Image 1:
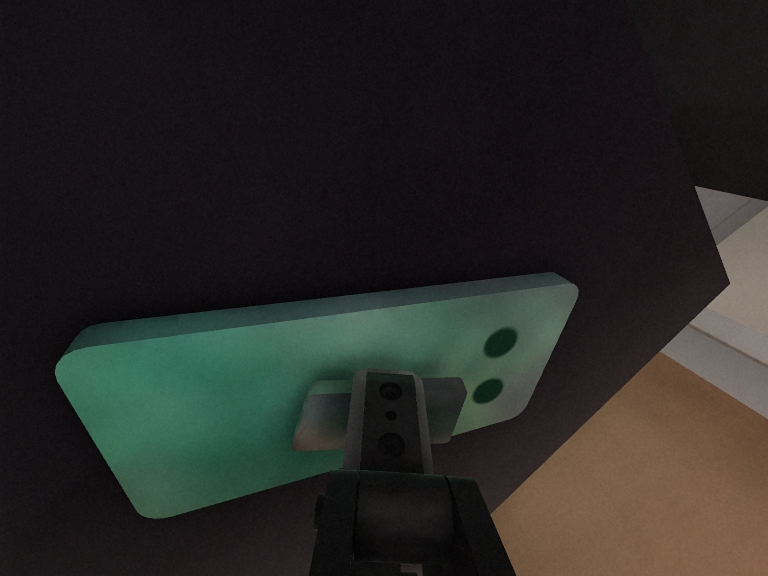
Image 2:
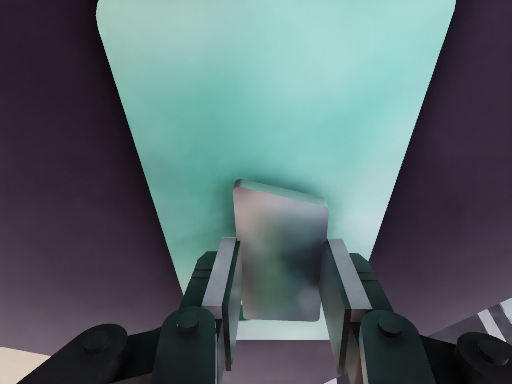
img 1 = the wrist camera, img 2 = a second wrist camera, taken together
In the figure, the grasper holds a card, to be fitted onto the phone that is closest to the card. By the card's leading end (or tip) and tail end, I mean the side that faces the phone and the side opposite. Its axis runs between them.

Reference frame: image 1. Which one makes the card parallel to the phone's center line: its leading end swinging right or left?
left
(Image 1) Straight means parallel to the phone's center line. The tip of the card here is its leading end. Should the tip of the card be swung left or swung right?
It should be swung left.
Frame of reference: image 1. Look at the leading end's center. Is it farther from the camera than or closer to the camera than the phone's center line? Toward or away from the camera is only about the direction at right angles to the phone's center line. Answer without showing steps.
closer
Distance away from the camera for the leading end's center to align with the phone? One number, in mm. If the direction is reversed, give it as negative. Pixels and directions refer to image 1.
4.4
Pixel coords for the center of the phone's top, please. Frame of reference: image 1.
[378, 395]
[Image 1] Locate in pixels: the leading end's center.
[375, 408]
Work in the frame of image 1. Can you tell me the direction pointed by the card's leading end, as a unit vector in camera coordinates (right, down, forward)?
[-0.10, -0.52, 0.85]
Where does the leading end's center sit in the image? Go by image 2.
[280, 252]
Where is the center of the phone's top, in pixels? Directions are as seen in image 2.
[270, 242]
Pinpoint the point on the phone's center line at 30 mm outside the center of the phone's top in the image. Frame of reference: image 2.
[274, 315]
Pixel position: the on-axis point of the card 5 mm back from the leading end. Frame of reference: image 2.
[281, 261]
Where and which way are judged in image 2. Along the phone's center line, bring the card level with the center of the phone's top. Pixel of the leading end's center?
[279, 235]
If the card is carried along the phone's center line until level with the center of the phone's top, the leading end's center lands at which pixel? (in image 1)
[369, 391]
